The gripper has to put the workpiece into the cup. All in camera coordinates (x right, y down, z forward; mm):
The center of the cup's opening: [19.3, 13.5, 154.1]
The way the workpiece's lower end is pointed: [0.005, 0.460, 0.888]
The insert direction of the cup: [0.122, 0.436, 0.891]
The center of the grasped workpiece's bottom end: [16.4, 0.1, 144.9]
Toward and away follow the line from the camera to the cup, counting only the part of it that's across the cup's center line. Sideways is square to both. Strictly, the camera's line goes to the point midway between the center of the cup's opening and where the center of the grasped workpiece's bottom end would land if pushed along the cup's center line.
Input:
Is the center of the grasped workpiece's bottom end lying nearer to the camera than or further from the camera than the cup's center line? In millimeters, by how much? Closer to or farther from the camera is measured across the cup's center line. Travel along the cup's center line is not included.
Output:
Further, 8.0 mm

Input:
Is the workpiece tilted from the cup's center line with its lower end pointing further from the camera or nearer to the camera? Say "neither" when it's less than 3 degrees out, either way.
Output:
neither

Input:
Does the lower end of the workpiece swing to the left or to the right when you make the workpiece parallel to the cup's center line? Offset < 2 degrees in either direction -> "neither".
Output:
Right

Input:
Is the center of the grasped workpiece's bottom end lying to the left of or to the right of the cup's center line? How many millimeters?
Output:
Left, 1.3 mm
